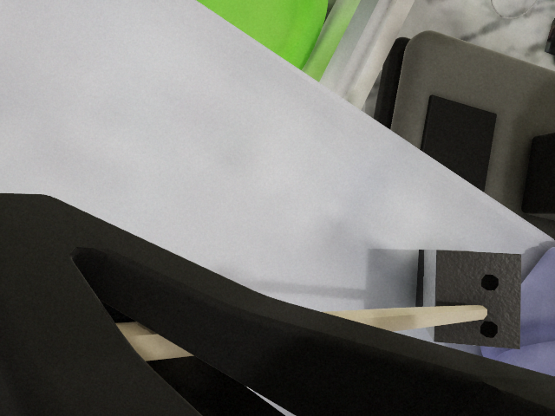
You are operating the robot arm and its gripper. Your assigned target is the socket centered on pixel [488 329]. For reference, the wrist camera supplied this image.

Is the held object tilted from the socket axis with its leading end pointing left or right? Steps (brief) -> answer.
Leading end at (480, 312)
50 mm back along its center line: (448, 314)
If it were straight, that would be at (511, 330)
The difference has a component of 60.2 px left
At about 3.12 px/mm, that's 60.2 / 3.12 = 19.3 mm
Its rear end leans asin(19.3 / 50) = 23° that way, so its leading end points right
Answer: right

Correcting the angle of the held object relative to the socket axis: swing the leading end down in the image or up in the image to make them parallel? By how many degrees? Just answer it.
up, 5°

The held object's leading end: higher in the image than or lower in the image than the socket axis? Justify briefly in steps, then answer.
Leading end at (480, 312), socket at (488, 329)
Gap along the axis ≈ 7.3 mm
Pushed straight in, it lands at (477, 310)
Its miss has a component of 19.0 px up in the image
Scale that way ≈ 2.29 px/mm
Offset = 19.0 / 2.29 = 8.3 mm
Answer: higher

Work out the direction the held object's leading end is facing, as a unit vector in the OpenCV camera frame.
[0.56, 0.15, 0.81]

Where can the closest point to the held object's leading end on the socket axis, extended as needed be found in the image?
(492, 332)
